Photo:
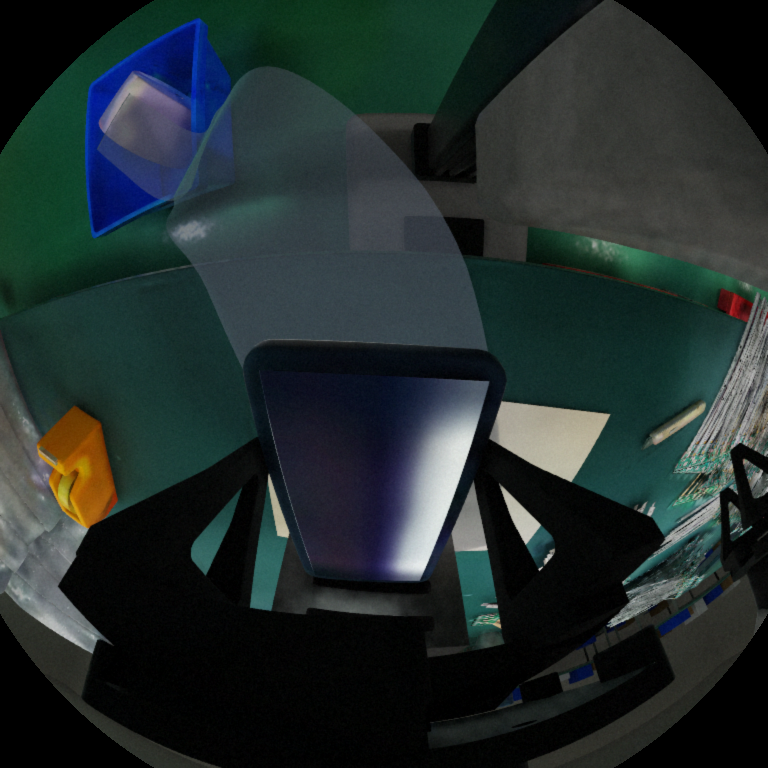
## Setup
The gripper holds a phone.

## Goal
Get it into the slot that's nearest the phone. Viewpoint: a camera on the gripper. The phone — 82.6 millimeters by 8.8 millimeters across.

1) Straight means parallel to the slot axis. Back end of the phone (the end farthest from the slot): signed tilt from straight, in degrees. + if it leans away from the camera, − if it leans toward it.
-6°

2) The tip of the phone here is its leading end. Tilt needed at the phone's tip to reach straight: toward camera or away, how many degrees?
Toward, 6°

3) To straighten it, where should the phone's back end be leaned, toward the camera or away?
It should be leaned away from the camera.

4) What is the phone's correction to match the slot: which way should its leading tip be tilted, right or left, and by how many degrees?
Left, 6 degrees

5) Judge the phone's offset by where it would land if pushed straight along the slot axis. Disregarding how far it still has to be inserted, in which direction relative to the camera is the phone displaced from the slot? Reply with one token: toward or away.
toward

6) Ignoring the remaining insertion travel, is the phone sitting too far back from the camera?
No.

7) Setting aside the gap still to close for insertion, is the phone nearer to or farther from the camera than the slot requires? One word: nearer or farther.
nearer

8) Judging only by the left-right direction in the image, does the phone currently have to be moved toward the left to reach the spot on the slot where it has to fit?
No
